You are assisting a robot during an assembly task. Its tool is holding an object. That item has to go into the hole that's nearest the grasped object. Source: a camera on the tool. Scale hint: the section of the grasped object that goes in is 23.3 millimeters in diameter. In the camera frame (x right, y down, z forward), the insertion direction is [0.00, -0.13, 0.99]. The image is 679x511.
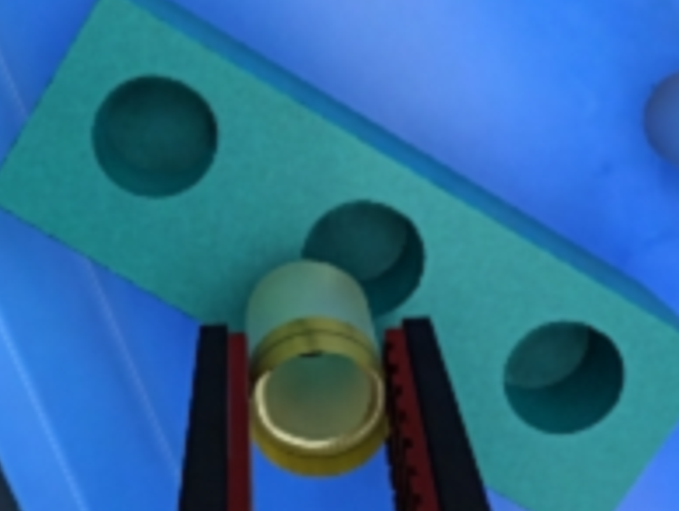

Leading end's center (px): [307, 314]
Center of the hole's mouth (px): [363, 259]
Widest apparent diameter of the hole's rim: 124 px
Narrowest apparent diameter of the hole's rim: 118 px
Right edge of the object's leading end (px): [366, 300]
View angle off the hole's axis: 23°
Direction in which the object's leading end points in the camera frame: [0.01, -0.24, 0.97]
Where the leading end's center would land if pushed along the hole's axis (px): [306, 308]
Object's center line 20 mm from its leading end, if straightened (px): [316, 366]

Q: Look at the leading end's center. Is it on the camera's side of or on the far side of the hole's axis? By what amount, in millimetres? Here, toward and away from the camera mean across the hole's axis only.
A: 7 mm to the far side

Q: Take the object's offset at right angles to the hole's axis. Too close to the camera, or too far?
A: Too far.

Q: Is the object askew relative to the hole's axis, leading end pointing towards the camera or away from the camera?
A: Towards

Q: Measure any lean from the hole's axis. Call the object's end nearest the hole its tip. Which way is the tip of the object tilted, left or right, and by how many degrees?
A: Right, 2 degrees

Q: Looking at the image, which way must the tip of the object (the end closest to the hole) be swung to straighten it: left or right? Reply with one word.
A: left
